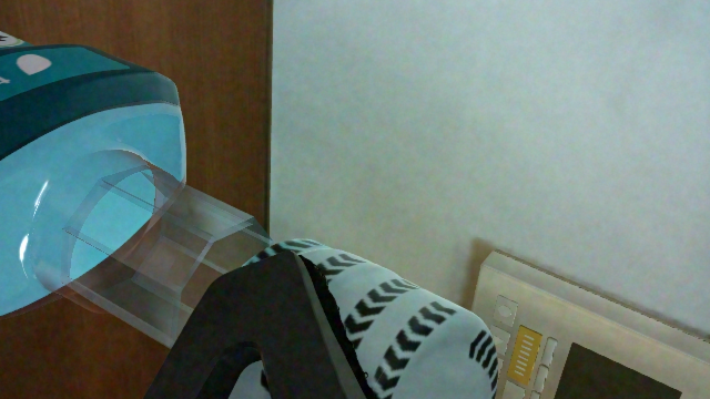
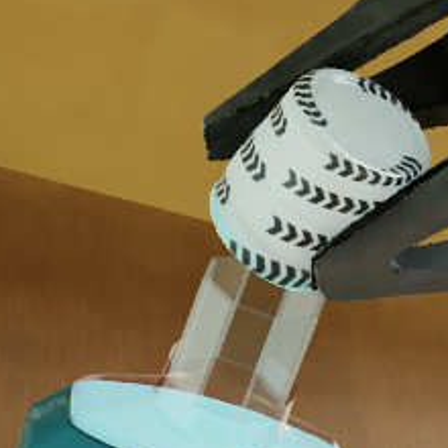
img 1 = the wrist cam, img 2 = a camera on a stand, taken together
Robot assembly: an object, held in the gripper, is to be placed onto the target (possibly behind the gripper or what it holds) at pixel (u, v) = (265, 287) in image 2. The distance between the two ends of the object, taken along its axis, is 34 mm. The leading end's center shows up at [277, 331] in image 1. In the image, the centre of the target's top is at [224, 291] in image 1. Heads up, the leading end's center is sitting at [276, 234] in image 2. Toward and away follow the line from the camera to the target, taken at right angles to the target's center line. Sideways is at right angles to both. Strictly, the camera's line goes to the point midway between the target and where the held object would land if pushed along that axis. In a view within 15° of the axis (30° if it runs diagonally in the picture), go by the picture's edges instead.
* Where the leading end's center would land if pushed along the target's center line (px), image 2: [259, 278]
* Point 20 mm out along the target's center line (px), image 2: [296, 204]
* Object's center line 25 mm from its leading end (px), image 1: [387, 393]
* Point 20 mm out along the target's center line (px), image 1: [322, 344]
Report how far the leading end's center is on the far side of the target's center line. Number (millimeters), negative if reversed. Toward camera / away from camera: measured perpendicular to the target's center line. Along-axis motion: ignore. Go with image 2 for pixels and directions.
3.5
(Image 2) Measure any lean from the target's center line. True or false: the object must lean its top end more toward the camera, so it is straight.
False
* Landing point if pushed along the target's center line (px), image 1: [228, 305]
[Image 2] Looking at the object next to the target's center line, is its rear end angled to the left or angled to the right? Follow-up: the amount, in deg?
Right, 15 degrees
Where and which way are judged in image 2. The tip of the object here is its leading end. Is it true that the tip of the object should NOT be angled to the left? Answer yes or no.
yes
